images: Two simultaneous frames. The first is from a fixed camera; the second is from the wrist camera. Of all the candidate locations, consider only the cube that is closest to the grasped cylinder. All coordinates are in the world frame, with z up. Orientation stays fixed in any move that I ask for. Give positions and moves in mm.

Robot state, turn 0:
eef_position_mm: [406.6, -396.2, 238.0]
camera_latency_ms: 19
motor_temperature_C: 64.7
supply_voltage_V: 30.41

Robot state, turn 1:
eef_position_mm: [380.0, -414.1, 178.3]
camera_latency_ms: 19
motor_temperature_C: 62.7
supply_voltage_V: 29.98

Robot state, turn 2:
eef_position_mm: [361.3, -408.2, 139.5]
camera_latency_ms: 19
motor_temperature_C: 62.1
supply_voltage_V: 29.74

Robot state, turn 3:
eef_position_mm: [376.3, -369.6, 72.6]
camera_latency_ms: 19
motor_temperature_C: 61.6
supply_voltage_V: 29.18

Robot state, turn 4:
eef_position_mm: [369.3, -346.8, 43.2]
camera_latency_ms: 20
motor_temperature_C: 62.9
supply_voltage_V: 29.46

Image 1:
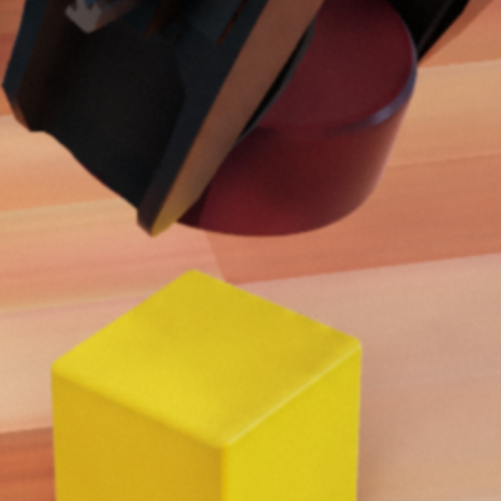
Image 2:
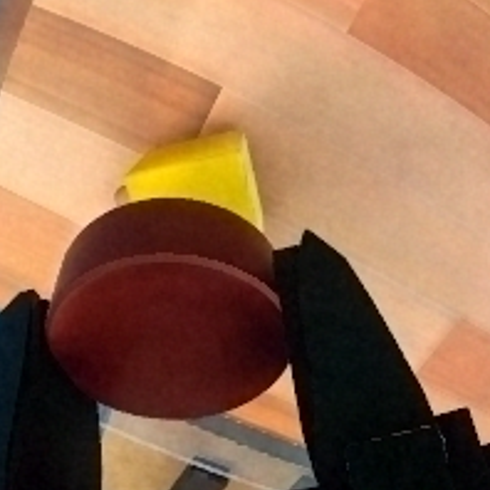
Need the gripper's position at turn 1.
[380.0, -414.1, 178.3]
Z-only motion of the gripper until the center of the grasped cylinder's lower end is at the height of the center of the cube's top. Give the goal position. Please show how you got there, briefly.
Now at [369.3, -346.8, 43.2]
Move by [0.0, 0.0, -33.5]
x: 369.3 + 0.0 = 369.3
y: -346.8 + 0.0 = -346.8
z: 43.2 - 33.5 = 9.7
Final answer: [369.3, -346.8, 9.7]
